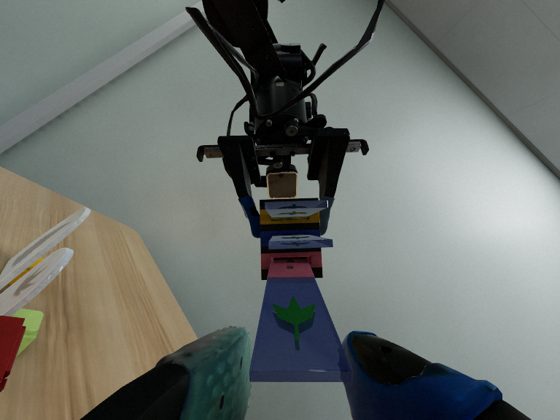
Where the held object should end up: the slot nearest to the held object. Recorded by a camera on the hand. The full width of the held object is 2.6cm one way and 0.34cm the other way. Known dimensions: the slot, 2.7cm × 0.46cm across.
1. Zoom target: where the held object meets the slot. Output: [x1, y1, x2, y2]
[180, 200, 390, 410]
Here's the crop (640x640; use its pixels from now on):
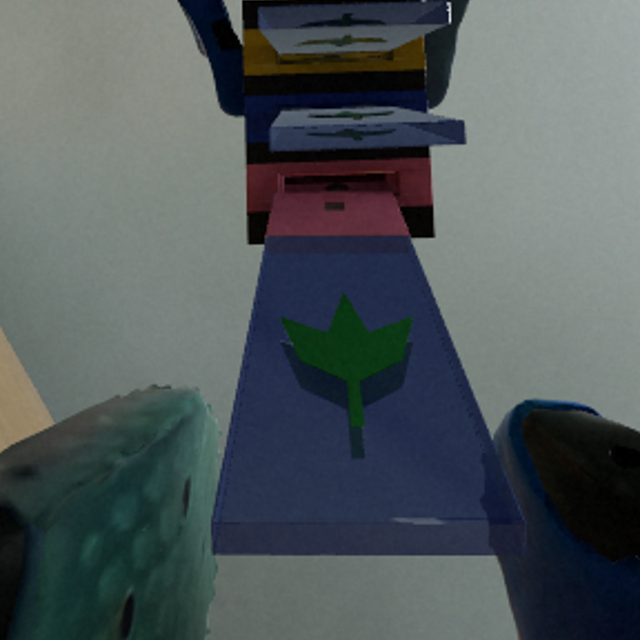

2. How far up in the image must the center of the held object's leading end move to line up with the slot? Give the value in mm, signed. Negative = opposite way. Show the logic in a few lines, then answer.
Leading end at [333, 199], slot at [340, 184]
Gap along the axis ≈ 9.6 mm
Pushed straight in, it lands at [331, 191]
Its miss has a component of 7.1 px down in the image
Scale that way ≈ 4.33 px/mm
Offset = 7.1 / 4.33 = 1.6 mm
Final answer: 1.6

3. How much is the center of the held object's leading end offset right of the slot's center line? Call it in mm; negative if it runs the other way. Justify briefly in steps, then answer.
Leading end at [333, 199], slot at [340, 184]
Gap along the axis ≈ 9.6 mm
Pushed straight in, it lands at [331, 191]
Its miss has a component of 9.0 px left
Scale that way ≈ 4.23 px/mm
Offset = 9.0 / 4.23 = 2.1 mm
Final answer: -2.1

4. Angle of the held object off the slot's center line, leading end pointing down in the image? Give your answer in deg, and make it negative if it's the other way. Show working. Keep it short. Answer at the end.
Leading end at [333, 199]
50 mm back along its center line: [347, 342]
If it were straight, that would be at [353, 277]
The difference has a component of 66.5 px down in the image
At about 8.14 px/mm, that's 66.5 / 8.14 = 8.2 mm
Its back end leans asin(8.2 / 50) = 9° that way, so its leading end points up in the image
Final answer: -9

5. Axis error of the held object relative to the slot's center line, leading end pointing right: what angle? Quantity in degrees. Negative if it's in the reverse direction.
1

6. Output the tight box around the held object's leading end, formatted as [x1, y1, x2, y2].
[273, 191, 392, 207]

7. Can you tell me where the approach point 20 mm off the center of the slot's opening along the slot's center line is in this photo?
[346, 201]

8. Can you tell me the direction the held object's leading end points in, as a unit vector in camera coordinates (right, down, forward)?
[0.01, -0.06, 1.00]

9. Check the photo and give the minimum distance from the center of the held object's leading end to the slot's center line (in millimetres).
2.7 mm
